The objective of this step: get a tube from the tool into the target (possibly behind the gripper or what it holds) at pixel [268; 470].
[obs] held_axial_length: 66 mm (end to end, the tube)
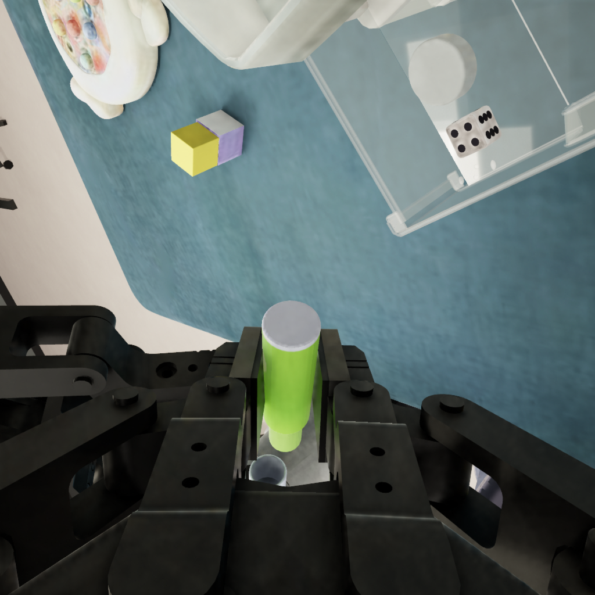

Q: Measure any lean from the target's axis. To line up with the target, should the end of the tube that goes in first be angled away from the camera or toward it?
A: toward

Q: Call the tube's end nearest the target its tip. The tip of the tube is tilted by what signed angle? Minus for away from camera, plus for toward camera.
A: -7°

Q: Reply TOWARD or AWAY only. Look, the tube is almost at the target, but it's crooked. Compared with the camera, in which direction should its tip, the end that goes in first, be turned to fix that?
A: TOWARD

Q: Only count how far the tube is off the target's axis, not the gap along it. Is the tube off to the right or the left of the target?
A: It's off to the right.

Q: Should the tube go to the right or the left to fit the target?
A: It should go to the left.

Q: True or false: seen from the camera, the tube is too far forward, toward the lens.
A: True

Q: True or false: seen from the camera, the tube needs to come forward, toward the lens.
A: False
